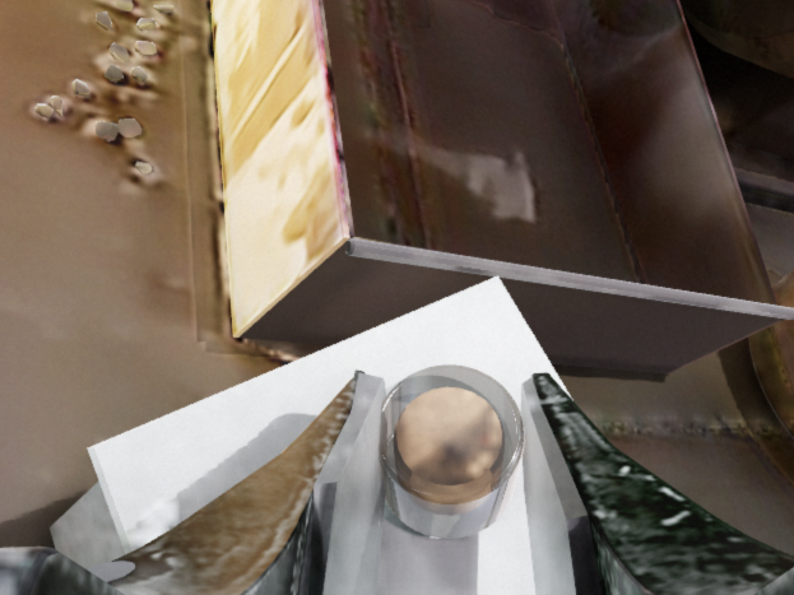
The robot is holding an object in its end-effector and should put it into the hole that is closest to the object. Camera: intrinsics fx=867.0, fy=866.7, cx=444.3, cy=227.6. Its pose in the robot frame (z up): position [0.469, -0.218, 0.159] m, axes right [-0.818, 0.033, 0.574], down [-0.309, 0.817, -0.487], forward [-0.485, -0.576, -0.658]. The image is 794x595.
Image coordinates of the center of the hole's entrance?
(435, 452)

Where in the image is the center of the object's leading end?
(448, 469)

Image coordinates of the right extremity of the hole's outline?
(514, 457)

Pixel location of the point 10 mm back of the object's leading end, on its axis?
(449, 445)

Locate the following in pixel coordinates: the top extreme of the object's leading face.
(448, 406)

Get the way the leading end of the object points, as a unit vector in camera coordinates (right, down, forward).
[-0.01, 0.62, 0.78]

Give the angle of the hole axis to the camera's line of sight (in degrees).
19

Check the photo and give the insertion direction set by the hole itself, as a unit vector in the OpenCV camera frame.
[-0.19, 0.50, 0.85]

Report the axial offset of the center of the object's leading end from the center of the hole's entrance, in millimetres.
3.7

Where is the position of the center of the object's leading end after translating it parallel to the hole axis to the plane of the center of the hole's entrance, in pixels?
(444, 475)

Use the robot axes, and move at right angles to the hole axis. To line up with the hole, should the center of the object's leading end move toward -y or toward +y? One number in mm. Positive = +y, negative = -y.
-4.0

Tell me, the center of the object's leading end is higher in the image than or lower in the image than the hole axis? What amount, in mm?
4.0 mm lower

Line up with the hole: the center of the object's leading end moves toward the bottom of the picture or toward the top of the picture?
Up

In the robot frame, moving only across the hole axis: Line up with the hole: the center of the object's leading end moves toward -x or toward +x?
+x

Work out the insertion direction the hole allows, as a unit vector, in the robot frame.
[-0.40, -0.09, -0.91]

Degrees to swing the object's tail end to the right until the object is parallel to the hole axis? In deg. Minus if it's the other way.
11

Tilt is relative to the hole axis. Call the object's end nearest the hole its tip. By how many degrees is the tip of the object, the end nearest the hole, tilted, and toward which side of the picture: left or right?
11° to the right

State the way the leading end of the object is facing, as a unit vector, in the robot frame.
[-0.57, 0.06, -0.82]

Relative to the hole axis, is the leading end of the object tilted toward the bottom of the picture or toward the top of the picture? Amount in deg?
8° down
